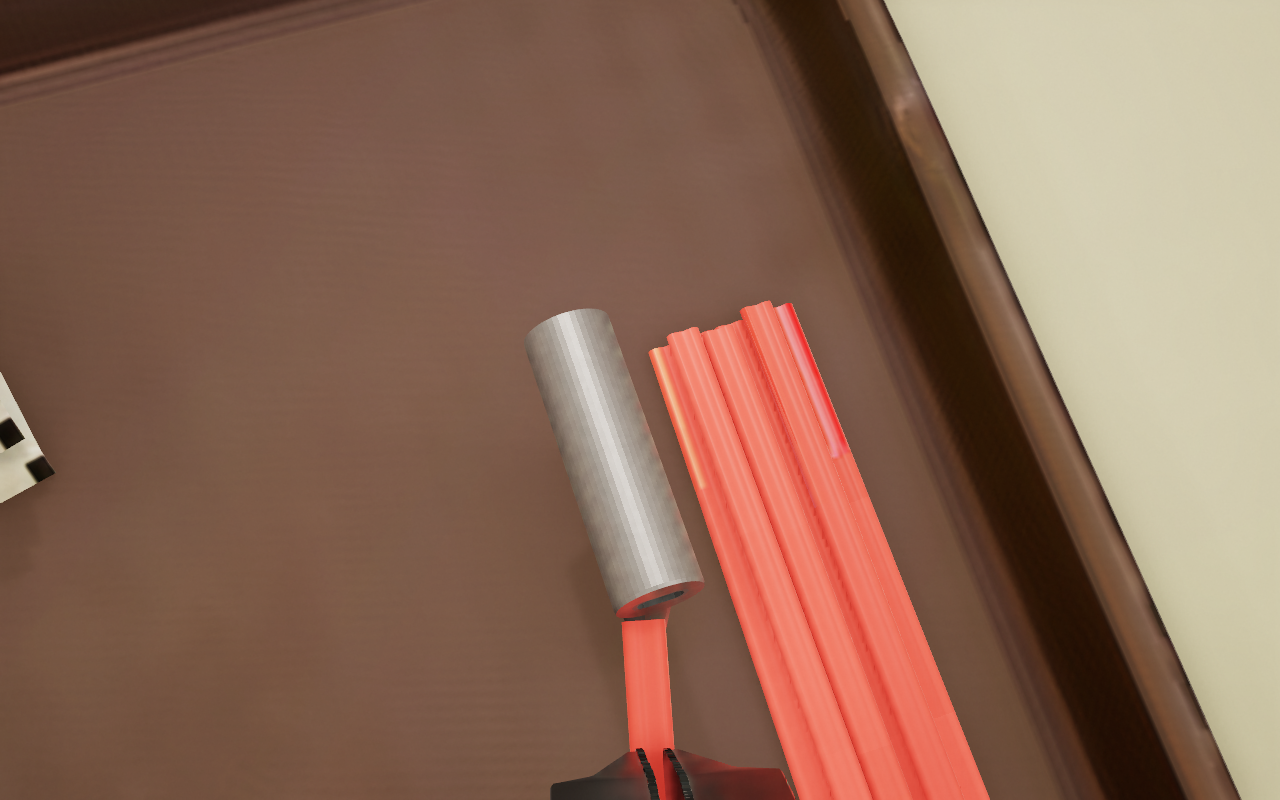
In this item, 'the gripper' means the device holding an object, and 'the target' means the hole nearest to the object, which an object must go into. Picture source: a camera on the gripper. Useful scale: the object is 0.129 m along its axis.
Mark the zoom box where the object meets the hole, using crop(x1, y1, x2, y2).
crop(530, 490, 840, 800)
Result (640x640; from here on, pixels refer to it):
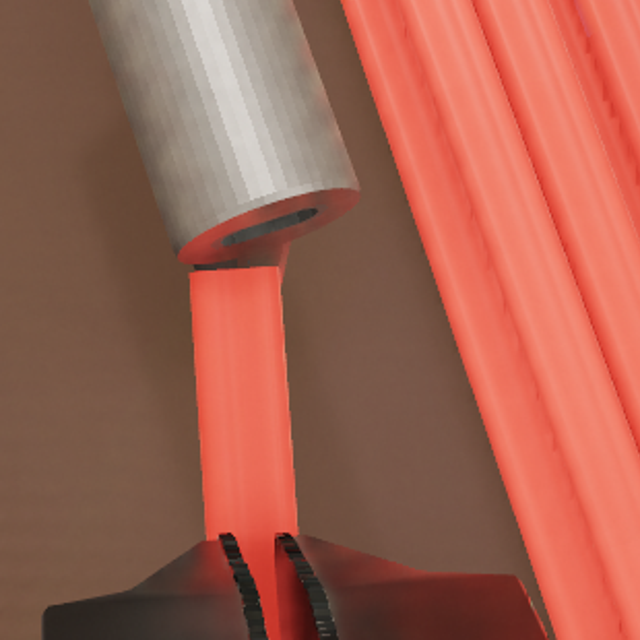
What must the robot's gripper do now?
Swing the object's back end 15.2° to the right and 7.3° nearer to the camera, pivoting on its leading end. Move the object 3.5 mm to the right and 2.6 mm nearer to the camera. Then guide it straight in.
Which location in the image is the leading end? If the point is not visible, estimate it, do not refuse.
(234, 270)
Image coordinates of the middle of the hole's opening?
(269, 226)
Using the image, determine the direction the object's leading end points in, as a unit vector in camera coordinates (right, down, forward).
[-0.07, -0.97, 0.22]
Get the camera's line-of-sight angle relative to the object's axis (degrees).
85.4
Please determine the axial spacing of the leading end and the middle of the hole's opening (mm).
1.6
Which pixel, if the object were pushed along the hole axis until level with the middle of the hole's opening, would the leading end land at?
(227, 250)
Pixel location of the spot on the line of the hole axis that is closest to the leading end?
(276, 247)
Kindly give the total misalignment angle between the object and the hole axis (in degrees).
16.9
